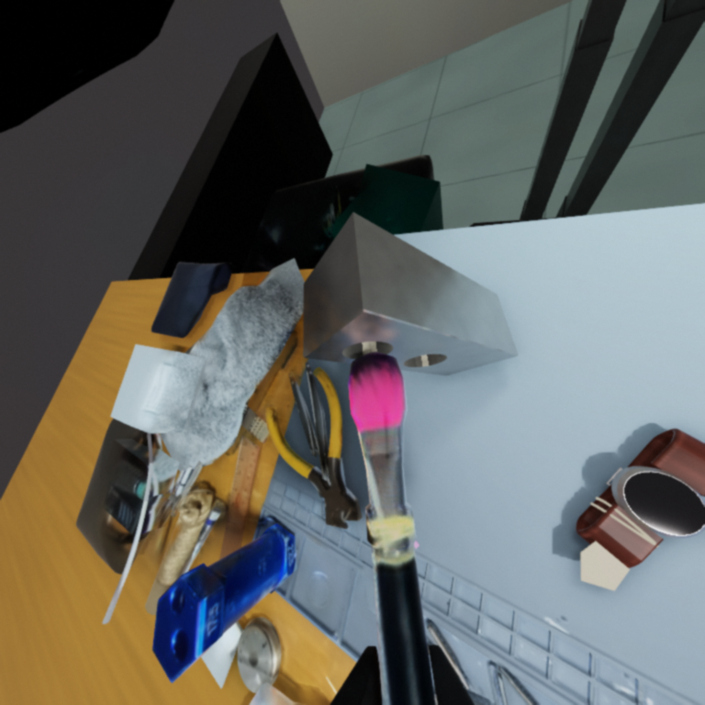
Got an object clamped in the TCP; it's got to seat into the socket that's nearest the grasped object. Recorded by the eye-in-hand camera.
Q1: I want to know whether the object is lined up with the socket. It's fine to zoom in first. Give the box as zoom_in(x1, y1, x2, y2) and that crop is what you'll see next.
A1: zoom_in(210, 290, 520, 600)
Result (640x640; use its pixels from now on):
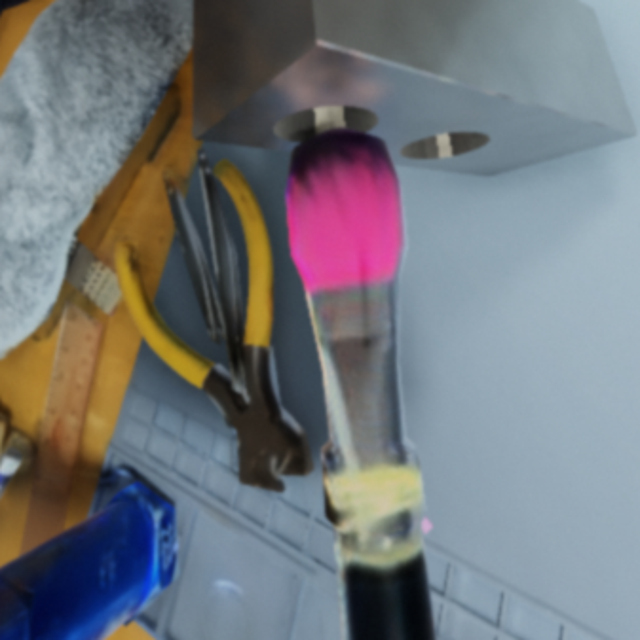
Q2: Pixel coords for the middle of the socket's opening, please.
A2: [325, 126]
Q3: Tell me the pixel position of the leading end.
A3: [336, 134]
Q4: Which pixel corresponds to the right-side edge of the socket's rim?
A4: [379, 121]
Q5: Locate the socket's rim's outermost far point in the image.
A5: [328, 142]
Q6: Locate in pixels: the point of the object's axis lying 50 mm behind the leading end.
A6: [364, 406]
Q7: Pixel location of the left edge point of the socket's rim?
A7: [273, 132]
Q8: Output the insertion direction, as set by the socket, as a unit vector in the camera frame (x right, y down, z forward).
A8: [-0.07, -0.94, 0.34]
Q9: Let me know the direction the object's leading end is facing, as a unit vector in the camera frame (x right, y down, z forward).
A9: [-0.06, -0.92, 0.38]
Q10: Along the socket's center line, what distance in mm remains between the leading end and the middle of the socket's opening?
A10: 4 mm
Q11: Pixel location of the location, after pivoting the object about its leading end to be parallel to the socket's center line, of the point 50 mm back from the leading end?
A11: [366, 403]
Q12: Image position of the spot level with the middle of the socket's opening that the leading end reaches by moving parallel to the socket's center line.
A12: [334, 115]
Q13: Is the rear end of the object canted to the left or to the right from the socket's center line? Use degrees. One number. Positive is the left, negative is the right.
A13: 1
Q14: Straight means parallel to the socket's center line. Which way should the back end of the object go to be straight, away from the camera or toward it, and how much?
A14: Away from the camera, 2 degrees.
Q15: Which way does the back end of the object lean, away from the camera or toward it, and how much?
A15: Toward the camera, 2 degrees.
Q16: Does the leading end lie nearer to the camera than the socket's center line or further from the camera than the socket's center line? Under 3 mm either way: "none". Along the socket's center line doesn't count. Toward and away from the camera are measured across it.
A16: nearer
